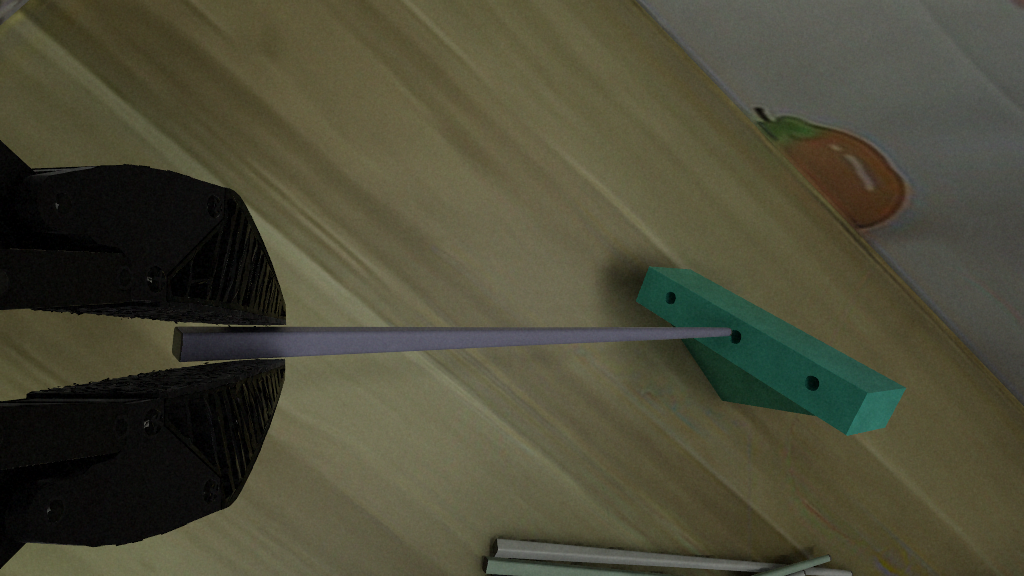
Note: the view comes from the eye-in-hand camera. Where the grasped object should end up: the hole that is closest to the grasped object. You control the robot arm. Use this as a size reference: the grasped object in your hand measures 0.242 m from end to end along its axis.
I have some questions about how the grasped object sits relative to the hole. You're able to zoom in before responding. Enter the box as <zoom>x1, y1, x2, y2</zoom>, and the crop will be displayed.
<zoom>690, 270, 790, 370</zoom>
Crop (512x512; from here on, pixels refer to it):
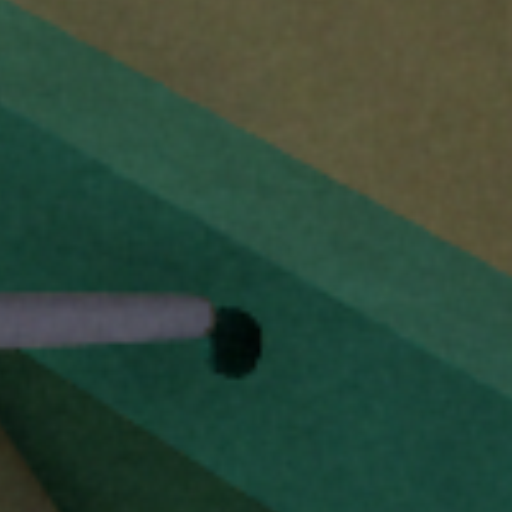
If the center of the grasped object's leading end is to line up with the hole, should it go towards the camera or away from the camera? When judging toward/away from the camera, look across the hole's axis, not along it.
Away
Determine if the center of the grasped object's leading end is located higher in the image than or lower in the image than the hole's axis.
Higher
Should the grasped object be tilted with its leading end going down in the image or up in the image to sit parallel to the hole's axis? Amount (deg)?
0°
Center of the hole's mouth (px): [231, 343]
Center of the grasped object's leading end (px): [198, 316]
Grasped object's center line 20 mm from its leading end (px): [68, 319]
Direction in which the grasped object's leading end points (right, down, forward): [0.76, 0.03, 0.64]
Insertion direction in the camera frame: [0.77, 0.03, 0.64]
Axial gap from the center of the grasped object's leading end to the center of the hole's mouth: 7.7 mm
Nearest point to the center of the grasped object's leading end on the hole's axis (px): [183, 344]
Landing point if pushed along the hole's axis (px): [246, 315]
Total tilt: 0°
